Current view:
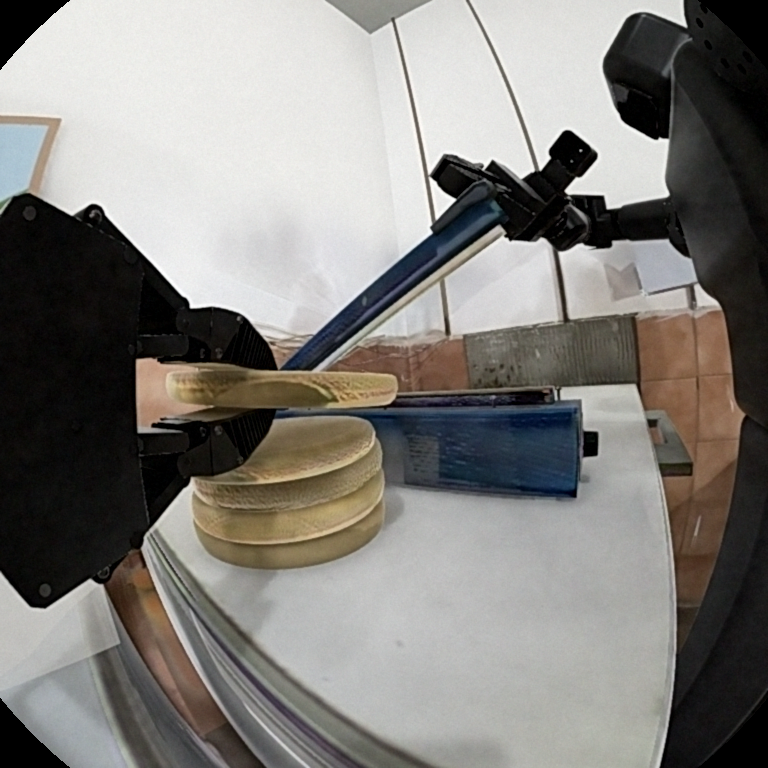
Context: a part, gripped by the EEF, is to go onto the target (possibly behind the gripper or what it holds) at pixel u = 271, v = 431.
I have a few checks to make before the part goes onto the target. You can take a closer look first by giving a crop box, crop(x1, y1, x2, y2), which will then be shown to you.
crop(40, 170, 510, 640)
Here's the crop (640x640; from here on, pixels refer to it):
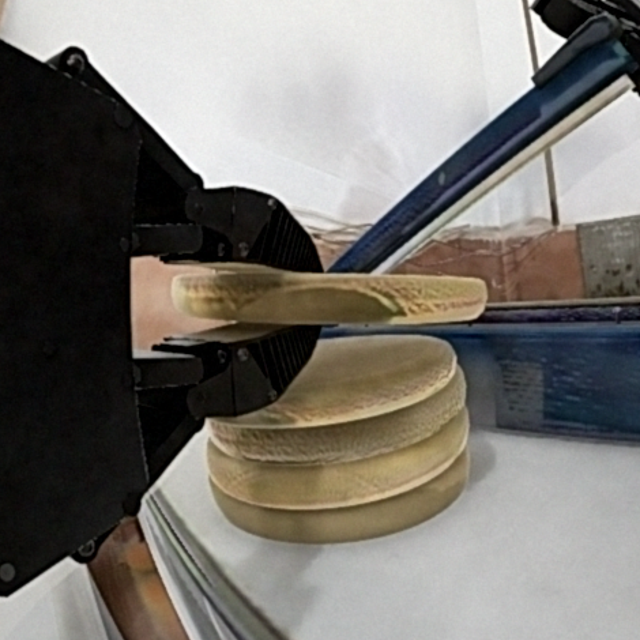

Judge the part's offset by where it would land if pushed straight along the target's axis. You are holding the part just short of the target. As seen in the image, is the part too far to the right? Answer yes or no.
Yes

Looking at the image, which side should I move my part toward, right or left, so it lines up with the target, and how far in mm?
Left, 7.6 mm

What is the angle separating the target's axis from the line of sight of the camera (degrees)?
81°

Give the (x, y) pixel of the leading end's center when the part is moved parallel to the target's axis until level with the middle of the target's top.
(331, 362)

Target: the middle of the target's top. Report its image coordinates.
(315, 356)

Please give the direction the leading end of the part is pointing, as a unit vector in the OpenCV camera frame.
[-0.02, 1.00, 0.01]

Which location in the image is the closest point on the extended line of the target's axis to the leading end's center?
(309, 310)

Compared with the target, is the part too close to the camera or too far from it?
Too close

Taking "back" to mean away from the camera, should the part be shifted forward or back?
back

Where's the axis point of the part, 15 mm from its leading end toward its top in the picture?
(325, 280)

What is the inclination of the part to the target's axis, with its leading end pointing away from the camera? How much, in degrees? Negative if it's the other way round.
0

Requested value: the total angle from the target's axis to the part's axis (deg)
7°
